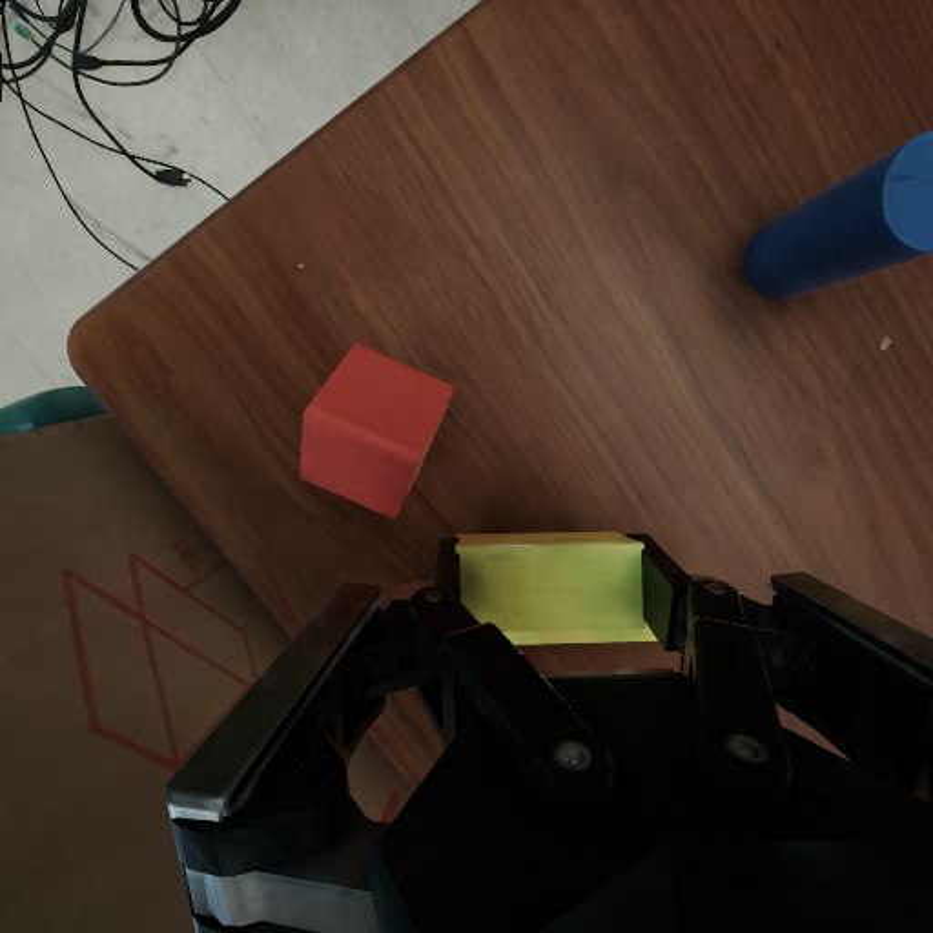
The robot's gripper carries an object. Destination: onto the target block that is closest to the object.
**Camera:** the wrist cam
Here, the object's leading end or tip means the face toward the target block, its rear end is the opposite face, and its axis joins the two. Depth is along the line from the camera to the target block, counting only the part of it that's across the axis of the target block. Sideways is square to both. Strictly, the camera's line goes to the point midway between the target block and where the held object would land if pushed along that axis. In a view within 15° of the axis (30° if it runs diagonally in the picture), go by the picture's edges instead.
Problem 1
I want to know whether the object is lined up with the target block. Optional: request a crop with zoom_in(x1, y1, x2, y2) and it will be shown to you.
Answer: zoom_in(240, 310, 680, 750)
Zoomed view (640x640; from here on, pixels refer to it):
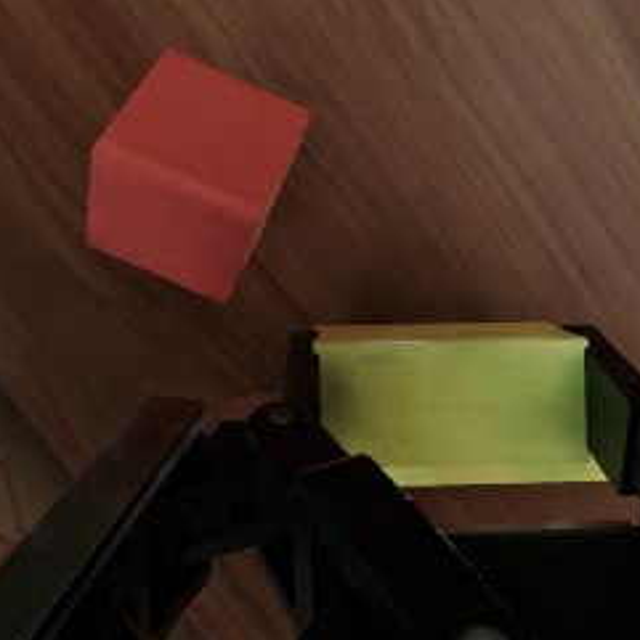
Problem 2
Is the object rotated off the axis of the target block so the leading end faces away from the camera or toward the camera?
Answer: away
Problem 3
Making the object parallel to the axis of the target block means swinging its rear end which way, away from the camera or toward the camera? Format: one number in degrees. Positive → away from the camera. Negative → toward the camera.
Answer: 7
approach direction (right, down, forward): [-0.01, -0.14, 0.99]
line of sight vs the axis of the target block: 27 deg
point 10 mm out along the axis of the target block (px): x=469, y=452
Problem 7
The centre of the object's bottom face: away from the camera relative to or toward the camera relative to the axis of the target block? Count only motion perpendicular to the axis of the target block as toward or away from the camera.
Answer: toward
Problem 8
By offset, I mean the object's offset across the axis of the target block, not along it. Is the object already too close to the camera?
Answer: Yes
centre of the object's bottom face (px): x=430, y=376
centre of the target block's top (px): x=461, y=435
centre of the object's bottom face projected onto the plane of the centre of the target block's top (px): x=428, y=371
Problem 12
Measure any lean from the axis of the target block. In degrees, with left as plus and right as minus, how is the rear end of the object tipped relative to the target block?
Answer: -3°
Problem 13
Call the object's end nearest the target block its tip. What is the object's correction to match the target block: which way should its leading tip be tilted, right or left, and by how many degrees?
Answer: Right, 3 degrees
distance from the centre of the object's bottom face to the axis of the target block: 20 mm
